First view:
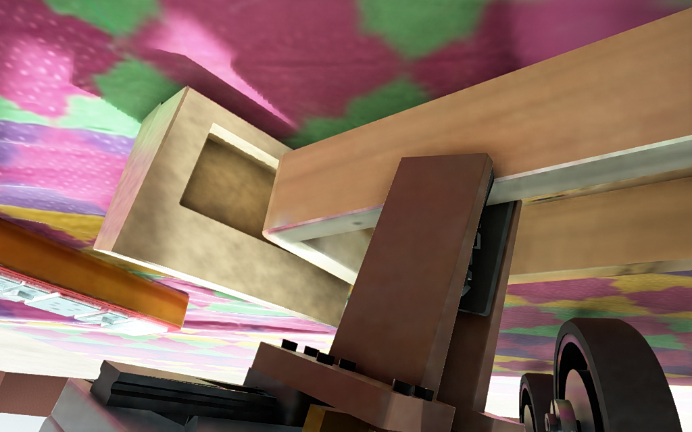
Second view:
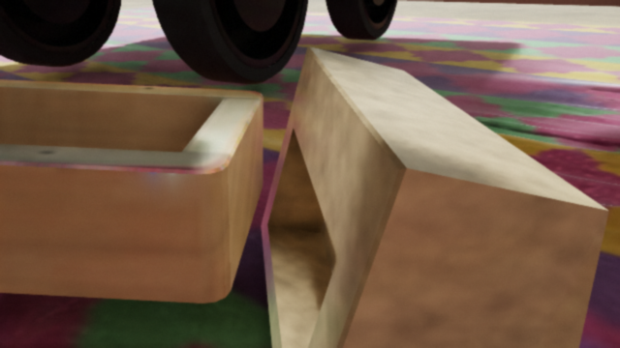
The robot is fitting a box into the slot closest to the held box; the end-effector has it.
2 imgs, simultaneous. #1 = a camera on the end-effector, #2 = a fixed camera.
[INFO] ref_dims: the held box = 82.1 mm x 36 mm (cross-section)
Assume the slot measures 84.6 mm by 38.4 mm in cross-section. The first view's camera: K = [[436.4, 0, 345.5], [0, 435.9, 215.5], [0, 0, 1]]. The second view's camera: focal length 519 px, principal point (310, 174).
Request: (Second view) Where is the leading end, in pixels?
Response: (249, 177)
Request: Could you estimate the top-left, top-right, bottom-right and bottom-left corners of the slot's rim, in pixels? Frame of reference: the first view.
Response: (213, 122), (353, 203), (332, 271), (178, 204)
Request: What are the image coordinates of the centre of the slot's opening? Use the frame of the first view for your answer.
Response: (278, 203)
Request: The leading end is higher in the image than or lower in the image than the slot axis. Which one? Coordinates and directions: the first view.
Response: Lower
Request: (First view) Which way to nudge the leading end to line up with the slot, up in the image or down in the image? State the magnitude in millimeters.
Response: 15 mm up
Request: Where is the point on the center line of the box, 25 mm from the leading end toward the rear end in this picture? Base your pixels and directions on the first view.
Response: (371, 224)
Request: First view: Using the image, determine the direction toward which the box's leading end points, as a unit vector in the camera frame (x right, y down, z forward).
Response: [-0.79, 0.17, 0.59]
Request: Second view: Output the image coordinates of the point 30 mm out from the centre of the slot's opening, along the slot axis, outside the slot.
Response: (183, 217)
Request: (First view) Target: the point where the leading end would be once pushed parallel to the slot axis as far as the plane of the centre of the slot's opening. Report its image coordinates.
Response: (312, 233)
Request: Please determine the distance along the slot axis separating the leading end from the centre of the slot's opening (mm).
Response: 13
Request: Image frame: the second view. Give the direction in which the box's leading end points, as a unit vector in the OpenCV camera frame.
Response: [1.00, 0.05, -0.02]
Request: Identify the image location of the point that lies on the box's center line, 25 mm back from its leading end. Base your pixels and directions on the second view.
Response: (170, 173)
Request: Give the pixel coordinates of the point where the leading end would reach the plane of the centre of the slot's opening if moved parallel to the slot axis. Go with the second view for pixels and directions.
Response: (289, 184)
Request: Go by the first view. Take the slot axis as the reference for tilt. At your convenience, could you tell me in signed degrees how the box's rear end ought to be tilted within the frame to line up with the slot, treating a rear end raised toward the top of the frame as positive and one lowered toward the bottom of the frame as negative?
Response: -7.3°
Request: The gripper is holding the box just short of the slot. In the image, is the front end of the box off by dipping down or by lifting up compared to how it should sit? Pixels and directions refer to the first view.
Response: down
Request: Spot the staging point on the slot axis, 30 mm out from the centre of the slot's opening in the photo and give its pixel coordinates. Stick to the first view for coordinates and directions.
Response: (315, 199)
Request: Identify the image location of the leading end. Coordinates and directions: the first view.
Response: (327, 233)
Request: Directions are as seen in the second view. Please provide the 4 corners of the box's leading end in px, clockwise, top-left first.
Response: (264, 92), (264, 181), (228, 299), (224, 169)
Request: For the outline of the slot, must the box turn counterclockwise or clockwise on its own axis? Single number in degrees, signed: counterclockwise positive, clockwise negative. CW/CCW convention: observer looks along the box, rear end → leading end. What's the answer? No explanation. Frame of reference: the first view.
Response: 0.7
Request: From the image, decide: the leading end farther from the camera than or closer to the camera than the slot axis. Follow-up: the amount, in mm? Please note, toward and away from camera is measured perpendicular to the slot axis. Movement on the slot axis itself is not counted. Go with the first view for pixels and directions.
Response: 18 mm farther
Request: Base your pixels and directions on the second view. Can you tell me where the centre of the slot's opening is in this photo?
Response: (291, 236)
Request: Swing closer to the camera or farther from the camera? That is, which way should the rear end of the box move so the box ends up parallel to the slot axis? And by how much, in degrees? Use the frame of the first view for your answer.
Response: 14.3° closer
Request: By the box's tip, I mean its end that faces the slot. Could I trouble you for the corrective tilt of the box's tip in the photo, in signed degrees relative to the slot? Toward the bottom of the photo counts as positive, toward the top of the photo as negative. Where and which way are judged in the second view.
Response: +7.5°
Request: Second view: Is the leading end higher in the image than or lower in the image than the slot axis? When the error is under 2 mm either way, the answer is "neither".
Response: Higher
